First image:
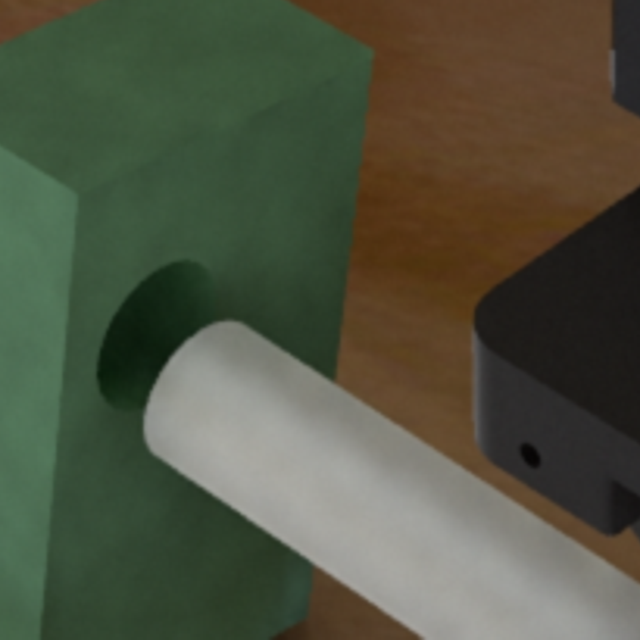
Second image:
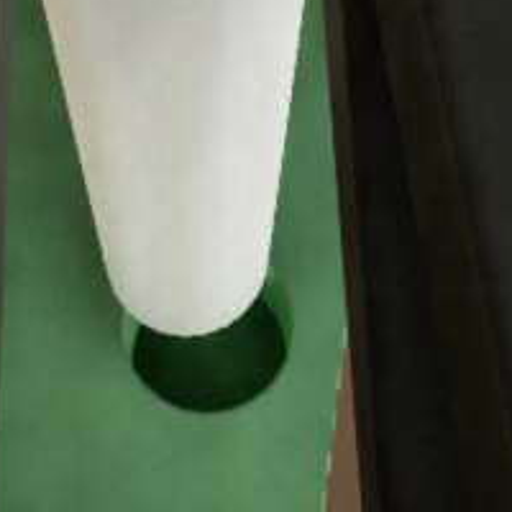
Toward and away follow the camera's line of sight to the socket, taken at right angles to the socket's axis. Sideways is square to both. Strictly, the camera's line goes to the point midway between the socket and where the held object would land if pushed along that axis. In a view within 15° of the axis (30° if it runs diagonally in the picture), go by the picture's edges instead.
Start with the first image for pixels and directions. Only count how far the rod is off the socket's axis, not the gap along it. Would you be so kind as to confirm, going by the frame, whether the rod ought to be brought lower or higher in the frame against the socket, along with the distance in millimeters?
Higher, 2.5 mm
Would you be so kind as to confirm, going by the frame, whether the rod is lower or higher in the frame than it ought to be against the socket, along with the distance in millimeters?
Lower, 2.5 mm
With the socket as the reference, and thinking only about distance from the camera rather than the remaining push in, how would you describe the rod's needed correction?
Closer to the camera
